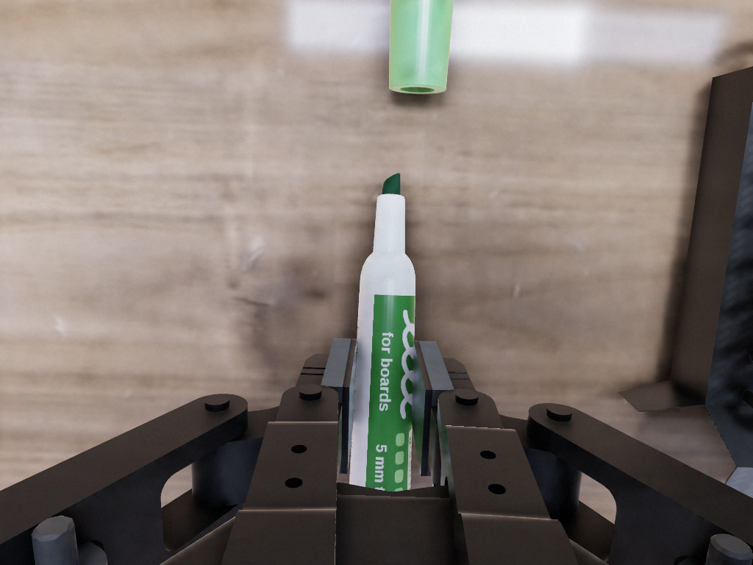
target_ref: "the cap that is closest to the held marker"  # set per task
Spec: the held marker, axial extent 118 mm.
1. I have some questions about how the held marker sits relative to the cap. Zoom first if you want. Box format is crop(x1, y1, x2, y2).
crop(280, 50, 540, 310)
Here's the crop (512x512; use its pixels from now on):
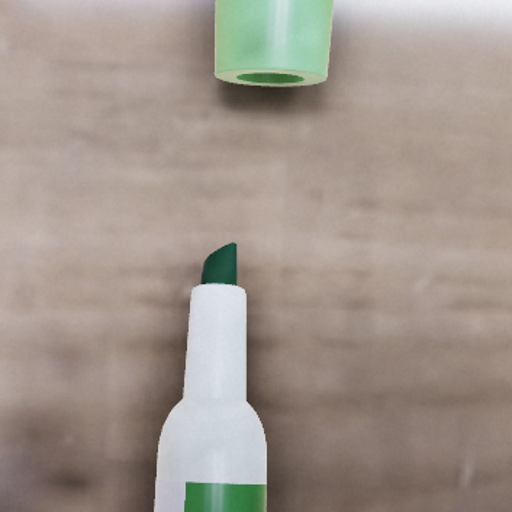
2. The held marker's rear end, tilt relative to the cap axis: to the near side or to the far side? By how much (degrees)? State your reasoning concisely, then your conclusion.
If it were straight, the held marker would be seen about 90° from end-on
It's seen about 78° from end-on
Its rear end leans 90 - 78 = 12° to the near side, so its leading end points to the far side
So: 12° to the near side
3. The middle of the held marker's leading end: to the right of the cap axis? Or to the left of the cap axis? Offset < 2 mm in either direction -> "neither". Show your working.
Leading end at x=226, y=243, cap at x=270, y=78
Gap along the axis ≈ 22.8 mm
Pushed straight in, it lands at x=233, y=79
Its miss has a component of 36.6 px left
Scale that way ≈ 7.1 px/mm
Offset = 36.6 / 7.1 = 5.2 mm
So: Left
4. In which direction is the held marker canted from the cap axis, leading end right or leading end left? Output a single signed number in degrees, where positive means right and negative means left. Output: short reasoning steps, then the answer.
Leading end at x=226, y=243
30 mm back along its center line: x=218, y=447
If it were straight, that would be at x=217, y=443
The difference has a component of 2.1 px right
At about 6.7 px/mm, that's 2.1 / 6.7 = 0.3 mm
Its rear end leans asin(0.3 / 30) = 1° that way, so its leading end points left
So: -1
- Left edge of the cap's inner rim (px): x=235, y=77
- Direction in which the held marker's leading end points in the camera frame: [0.04, -1.00, 0.01]
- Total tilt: 12°
